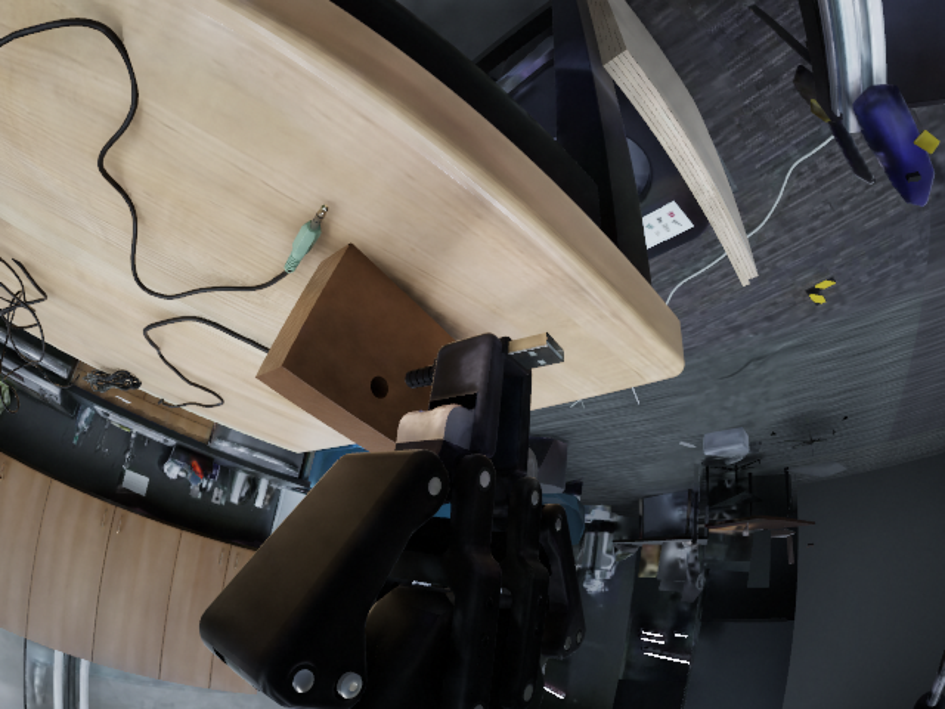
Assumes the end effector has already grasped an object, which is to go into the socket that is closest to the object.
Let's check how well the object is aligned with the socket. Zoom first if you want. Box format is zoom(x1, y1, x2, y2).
zoom(320, 290, 470, 440)
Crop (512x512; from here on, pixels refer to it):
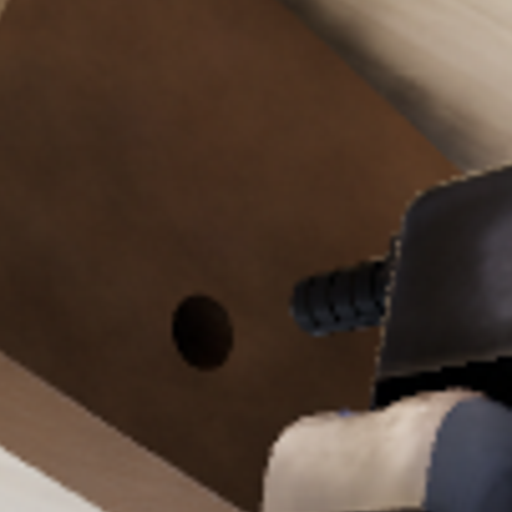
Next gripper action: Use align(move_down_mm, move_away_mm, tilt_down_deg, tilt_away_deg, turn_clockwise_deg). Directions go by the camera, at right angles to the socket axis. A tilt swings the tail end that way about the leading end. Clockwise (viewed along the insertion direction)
align(0.2, 3.0, 0, -4, 0)
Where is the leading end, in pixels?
(308, 307)
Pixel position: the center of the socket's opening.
(203, 332)
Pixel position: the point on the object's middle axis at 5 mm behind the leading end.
(344, 299)
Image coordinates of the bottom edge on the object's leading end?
(315, 336)
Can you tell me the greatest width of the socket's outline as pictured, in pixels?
78
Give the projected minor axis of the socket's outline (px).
59
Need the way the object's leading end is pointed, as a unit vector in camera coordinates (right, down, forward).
[-0.82, 0.20, 0.54]
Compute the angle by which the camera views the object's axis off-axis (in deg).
49
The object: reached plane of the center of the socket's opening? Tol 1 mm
no
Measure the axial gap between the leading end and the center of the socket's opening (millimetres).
21
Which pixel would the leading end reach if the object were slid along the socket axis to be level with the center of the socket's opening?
(183, 334)
